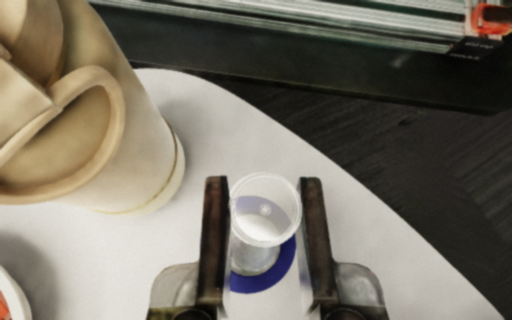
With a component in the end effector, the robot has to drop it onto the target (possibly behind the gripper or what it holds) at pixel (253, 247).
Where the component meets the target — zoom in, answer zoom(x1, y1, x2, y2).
zoom(150, 100, 370, 320)
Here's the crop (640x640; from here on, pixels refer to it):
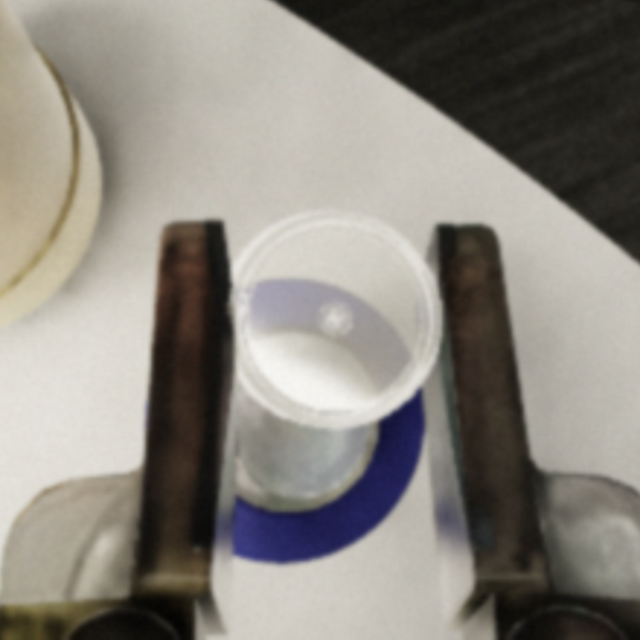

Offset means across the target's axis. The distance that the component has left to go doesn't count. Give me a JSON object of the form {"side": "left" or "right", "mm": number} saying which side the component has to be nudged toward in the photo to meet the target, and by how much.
{"side": "left", "mm": 2.9}

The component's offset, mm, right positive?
2.9 mm

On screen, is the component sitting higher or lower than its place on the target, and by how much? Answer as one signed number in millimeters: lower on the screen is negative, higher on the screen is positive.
+14.2 mm

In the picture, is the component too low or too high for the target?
It's too high in the picture.

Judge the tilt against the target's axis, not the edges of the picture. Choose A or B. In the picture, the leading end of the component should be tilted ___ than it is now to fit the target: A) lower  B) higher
A
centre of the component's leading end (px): [325, 316]
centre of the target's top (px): [301, 429]
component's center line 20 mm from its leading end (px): [330, 317]
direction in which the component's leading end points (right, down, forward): [-0.01, 0.14, 0.99]

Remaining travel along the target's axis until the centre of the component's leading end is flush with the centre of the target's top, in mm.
Can't tell exactly when looking along the axis: roughly 0 to 9 mm. A look from the side would settle it.
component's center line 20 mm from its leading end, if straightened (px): [340, 304]
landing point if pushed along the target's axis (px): [323, 318]
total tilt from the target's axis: 5.1 degrees
